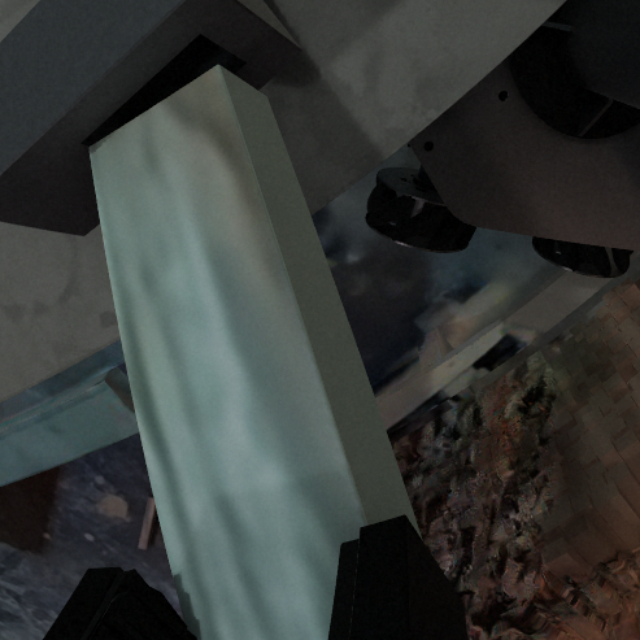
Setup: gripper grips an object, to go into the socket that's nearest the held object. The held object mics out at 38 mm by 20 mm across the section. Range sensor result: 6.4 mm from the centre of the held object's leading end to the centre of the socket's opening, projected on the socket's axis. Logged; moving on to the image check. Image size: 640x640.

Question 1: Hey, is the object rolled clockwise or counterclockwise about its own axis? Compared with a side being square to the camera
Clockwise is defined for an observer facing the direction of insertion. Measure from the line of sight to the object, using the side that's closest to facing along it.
Counterclockwise
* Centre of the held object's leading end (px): [177, 122]
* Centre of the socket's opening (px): [164, 103]
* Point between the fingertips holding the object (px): [269, 606]
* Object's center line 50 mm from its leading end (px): [232, 333]
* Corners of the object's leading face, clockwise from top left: [87, 147], [218, 62], [267, 96], [143, 170]
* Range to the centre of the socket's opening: 14.6 cm
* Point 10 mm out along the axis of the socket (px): [182, 135]
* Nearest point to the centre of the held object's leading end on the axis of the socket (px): [176, 123]
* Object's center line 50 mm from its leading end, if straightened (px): [286, 312]
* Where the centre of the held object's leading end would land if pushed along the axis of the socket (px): [166, 102]
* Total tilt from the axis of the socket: 13 degrees
